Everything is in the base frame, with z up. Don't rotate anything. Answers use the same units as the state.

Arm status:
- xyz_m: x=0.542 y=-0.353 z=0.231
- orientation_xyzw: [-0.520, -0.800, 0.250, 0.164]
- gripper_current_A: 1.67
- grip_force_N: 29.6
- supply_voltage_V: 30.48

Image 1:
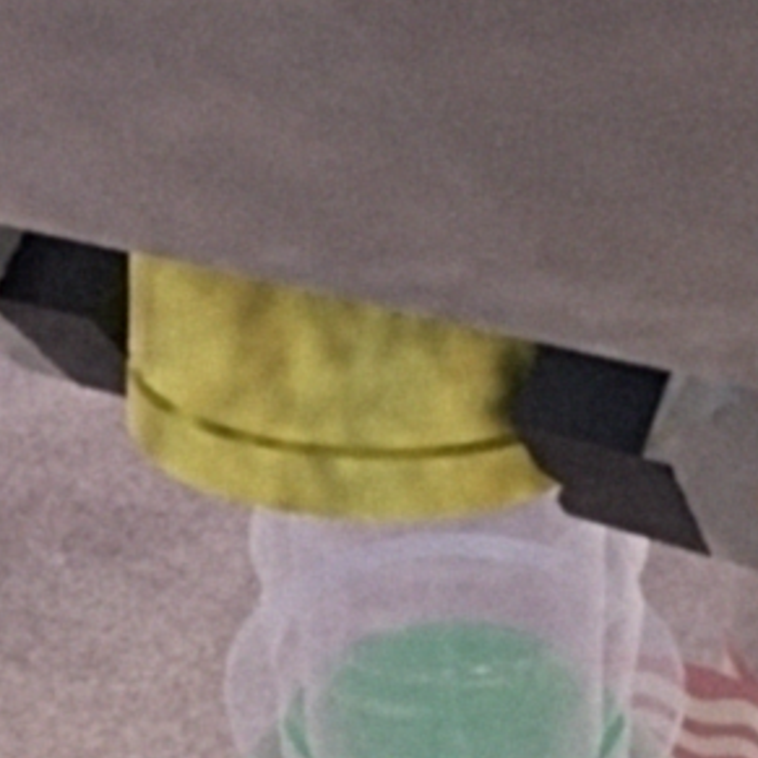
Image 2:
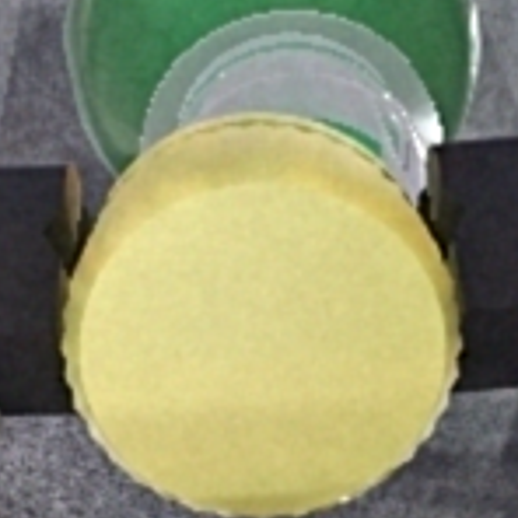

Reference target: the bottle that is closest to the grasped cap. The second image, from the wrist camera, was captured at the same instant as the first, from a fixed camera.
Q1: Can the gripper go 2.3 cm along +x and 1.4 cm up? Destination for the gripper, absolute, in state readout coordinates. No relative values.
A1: x=0.565 y=-0.353 z=0.245
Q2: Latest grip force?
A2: 29.6 N
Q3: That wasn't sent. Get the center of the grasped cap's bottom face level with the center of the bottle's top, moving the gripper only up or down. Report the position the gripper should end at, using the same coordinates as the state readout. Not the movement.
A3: x=0.542 y=-0.353 z=0.226
